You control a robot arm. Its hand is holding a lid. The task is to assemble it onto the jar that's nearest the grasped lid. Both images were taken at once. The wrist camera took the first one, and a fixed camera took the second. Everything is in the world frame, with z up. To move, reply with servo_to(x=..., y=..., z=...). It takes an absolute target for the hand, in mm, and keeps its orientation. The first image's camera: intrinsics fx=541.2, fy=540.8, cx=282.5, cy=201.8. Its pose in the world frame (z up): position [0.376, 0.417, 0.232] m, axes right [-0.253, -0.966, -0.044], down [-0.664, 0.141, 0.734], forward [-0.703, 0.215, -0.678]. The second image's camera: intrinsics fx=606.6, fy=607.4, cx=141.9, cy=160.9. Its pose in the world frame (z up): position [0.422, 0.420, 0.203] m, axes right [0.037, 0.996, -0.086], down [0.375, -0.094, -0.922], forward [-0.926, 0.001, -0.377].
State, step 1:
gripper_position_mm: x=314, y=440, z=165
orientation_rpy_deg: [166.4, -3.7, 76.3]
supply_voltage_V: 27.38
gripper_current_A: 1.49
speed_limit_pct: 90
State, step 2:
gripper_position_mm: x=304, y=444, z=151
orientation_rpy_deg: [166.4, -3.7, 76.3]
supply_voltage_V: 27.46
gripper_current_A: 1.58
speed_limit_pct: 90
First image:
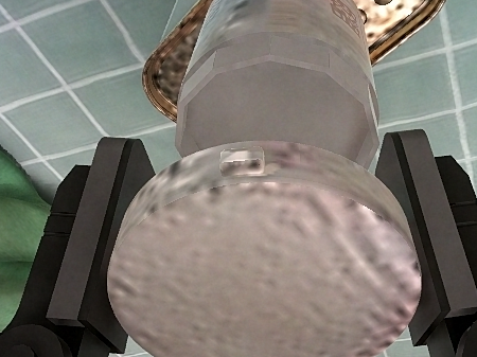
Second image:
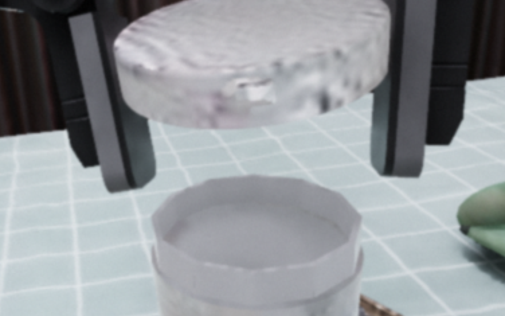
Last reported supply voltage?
27.46 V
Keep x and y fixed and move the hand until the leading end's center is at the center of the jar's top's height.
servo_to(x=304, y=444, z=115)
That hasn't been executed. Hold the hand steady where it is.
servo_to(x=304, y=444, z=151)
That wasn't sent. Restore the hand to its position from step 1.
servo_to(x=314, y=440, z=165)
